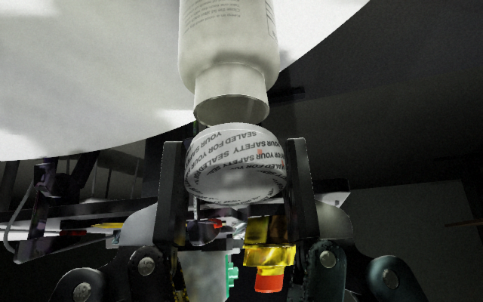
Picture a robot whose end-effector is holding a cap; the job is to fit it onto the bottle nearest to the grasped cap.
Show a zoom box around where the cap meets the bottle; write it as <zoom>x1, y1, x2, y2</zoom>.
<zoom>130, 50, 290, 210</zoom>
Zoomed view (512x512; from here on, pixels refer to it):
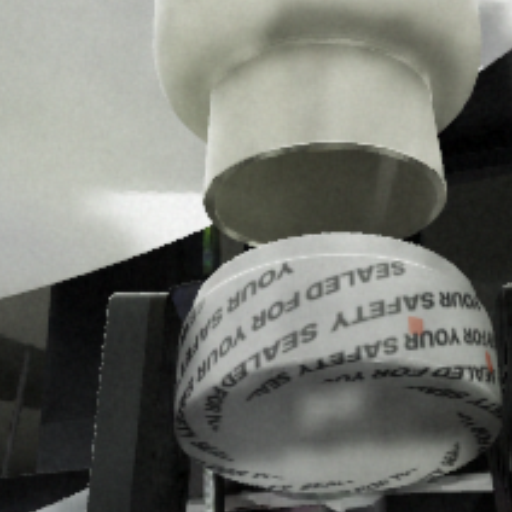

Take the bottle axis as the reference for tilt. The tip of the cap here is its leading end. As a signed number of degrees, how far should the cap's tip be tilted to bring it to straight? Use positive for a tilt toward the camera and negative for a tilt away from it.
+11.4°

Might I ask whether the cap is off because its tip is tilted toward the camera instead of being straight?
No

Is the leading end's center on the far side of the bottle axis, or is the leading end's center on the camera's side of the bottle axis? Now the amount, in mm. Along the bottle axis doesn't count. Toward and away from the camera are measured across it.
Far side, 2 mm

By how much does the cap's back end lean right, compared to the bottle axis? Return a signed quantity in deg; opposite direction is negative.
-0.5

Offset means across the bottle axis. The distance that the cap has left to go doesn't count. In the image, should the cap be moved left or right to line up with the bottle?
Left

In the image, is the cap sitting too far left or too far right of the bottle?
Right
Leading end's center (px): (336, 316)
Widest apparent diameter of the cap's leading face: 284 px
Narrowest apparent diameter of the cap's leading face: 150 px
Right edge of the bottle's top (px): (447, 203)
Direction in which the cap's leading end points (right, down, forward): [-0.04, -0.86, 0.52]
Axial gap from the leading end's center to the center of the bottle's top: 15 mm
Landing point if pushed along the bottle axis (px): (331, 214)
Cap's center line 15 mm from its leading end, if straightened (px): (340, 428)
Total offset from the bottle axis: 2 mm
